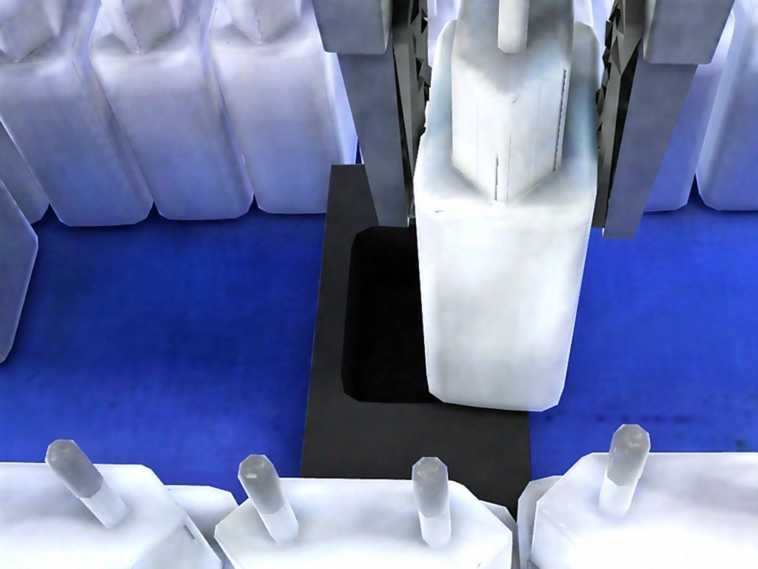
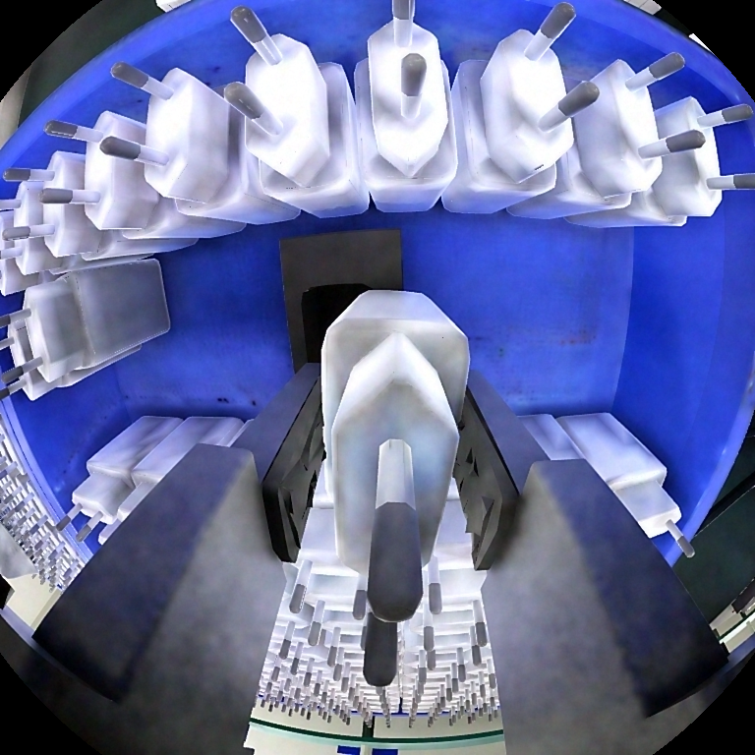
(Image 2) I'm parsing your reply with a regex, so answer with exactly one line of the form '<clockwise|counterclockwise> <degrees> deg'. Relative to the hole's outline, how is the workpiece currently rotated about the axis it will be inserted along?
clockwise 6 deg
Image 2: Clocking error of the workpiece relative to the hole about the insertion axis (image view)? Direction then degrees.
CW 6 deg
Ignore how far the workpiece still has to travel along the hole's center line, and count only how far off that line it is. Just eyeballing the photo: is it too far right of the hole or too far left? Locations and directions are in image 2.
It's too far right.
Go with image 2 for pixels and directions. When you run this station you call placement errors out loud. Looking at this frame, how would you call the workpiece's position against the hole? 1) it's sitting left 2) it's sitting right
2
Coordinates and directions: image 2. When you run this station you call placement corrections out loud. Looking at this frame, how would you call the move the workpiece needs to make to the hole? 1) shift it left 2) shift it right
1
